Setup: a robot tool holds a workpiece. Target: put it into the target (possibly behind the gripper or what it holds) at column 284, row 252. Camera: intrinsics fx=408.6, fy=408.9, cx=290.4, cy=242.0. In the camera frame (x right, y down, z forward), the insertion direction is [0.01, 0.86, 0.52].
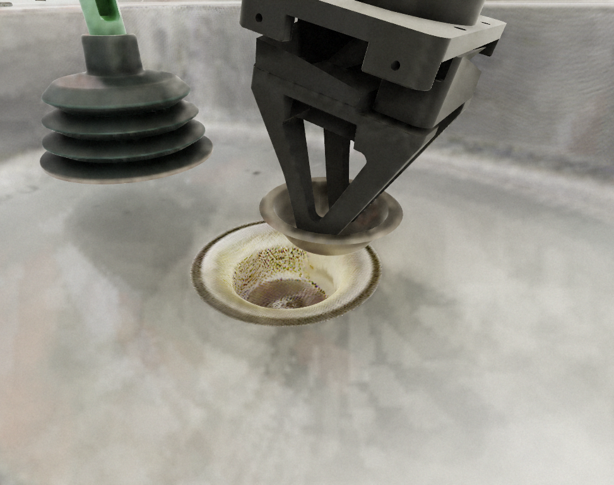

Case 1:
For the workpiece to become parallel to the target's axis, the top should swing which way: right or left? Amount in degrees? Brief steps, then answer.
Bottom at (328, 235)
10 mm back along its center line: (329, 218)
If it were straight, that would be at (329, 218)
The difference has a component of 0.5 px right
At about 2.01 px/mm, that's 0.5 / 2.01 = 0.2 mm
Its top leans asin(0.2 / 10) = 1° that way, so its bottom points left
Answer: left, 1°
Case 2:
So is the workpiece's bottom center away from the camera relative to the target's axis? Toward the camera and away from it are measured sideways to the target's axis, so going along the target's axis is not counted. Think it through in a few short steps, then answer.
Bottom at (328, 235), target at (284, 252)
Gap along the axis ≈ 3.3 mm
Pushed straight in, it lands at (328, 240)
Its miss has a component of 12.0 px away from the camera
Scale that way ≈ 1.04 px/mm
Offset = 12.0 / 1.04 = 11.5 mm
Answer: yes
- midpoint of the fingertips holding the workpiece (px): (327, 229)
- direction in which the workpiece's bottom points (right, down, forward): [-0.01, 0.84, 0.54]
